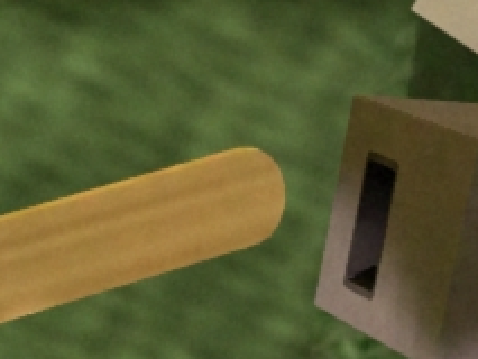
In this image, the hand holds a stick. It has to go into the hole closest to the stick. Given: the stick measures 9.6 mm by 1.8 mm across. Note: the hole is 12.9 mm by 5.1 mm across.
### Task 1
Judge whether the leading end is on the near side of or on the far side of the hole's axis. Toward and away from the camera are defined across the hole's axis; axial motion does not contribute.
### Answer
Near side
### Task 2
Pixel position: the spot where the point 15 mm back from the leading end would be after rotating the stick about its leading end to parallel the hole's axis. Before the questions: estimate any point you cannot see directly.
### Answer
(145, 178)
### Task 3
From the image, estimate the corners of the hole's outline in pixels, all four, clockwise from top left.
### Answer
(368, 158), (396, 170), (372, 292), (345, 278)
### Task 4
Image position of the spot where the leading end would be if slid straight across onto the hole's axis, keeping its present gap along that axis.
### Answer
(258, 220)
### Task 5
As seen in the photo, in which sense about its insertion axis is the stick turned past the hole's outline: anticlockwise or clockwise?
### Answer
anticlockwise
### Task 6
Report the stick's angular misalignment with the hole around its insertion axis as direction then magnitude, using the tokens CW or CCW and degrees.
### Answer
CCW 4
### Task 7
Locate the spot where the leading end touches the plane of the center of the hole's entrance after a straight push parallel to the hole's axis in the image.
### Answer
(394, 191)
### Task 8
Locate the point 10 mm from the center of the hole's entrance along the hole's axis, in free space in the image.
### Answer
(286, 221)
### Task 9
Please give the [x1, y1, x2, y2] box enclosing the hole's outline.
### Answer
[345, 158, 396, 292]
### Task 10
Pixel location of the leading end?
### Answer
(281, 185)
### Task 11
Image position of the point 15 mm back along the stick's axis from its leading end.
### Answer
(147, 225)
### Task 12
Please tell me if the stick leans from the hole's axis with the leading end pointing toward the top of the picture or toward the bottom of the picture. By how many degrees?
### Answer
17° up
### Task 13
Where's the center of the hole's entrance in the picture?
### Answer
(370, 225)
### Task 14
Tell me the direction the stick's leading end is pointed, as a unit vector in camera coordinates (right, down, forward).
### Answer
[0.90, -0.27, 0.33]
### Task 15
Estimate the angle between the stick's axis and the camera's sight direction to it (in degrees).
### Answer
61
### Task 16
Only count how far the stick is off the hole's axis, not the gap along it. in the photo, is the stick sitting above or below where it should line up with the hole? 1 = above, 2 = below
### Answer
1
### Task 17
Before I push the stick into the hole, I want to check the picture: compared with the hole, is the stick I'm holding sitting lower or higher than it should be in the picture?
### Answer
higher
